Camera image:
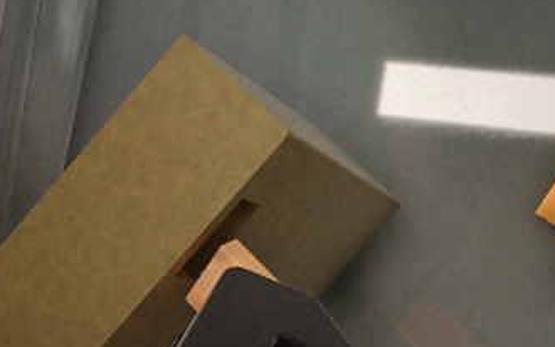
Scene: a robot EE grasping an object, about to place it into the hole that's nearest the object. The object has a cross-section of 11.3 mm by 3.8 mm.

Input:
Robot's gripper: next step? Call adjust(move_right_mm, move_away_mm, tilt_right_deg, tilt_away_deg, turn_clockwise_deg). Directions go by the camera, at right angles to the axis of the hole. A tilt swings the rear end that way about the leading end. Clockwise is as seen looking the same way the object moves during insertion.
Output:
adjust(3.7, 1.8, 0, -3, 24)
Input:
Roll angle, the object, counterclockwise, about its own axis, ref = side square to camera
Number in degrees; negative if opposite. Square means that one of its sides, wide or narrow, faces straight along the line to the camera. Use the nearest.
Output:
35.7
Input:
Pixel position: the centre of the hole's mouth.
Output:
[217, 240]
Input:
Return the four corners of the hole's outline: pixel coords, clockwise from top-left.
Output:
[242, 198], [260, 205], [193, 280], [173, 276]
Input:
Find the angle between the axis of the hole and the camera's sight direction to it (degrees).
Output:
70.2
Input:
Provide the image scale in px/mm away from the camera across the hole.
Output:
2.3
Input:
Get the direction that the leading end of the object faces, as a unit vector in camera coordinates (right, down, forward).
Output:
[-0.69, -0.67, 0.28]
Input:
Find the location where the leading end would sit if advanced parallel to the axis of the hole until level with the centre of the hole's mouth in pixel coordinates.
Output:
[196, 255]
